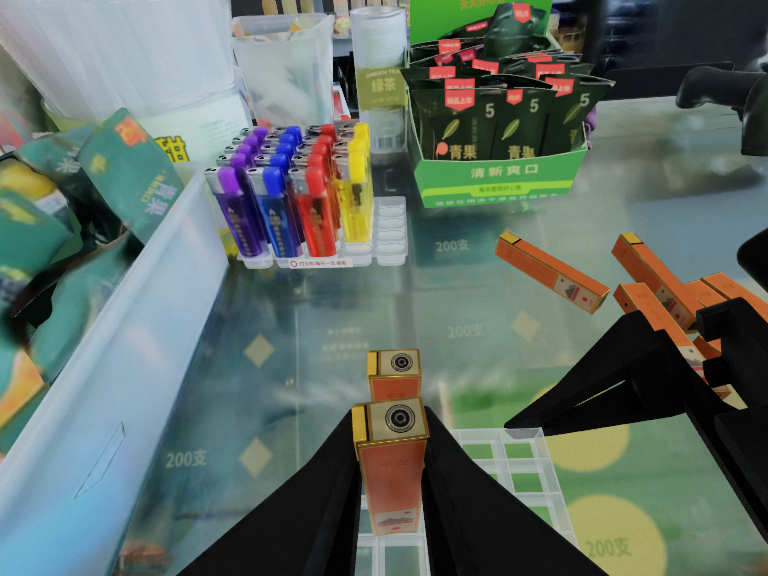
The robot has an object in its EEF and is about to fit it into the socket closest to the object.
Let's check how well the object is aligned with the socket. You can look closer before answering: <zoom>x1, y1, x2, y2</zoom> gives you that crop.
<zoom>330, 436, 470, 576</zoom>
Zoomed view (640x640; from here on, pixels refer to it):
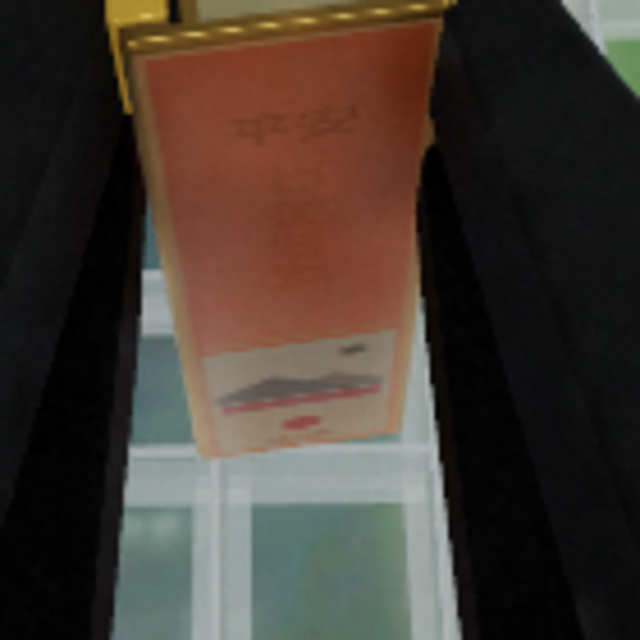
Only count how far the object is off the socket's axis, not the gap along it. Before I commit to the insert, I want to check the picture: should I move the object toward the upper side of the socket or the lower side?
Move it toward the upper side in the picture.
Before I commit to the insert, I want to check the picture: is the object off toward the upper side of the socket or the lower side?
It's off toward the lower side in the picture.
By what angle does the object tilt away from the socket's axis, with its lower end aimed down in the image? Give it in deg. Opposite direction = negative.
1
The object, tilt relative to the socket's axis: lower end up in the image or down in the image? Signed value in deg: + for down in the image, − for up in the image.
1
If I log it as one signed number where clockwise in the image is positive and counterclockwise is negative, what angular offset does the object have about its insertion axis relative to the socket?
-7°
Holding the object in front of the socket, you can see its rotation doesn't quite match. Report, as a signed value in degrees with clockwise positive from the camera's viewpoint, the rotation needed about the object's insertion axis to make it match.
+7 degrees
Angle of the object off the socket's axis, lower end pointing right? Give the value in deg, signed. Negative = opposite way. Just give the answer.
-1
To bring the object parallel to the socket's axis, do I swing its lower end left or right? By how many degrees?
1 degree right
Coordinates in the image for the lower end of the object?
(293, 372)
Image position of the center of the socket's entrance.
(322, 357)
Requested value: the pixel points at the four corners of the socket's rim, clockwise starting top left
(220, 278), (419, 275), (431, 441), (219, 444)
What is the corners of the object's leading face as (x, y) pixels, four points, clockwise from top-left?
(186, 313), (382, 286), (405, 434), (198, 463)
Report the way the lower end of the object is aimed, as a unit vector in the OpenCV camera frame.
[0.03, 0.72, 0.69]
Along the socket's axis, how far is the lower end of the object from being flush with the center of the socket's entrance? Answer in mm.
Hard to tell when looking along the axis: probably 3 to 22 mm. A look from the side would help.
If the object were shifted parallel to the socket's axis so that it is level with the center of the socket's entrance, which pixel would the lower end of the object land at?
(295, 393)
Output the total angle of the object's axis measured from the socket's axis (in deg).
1
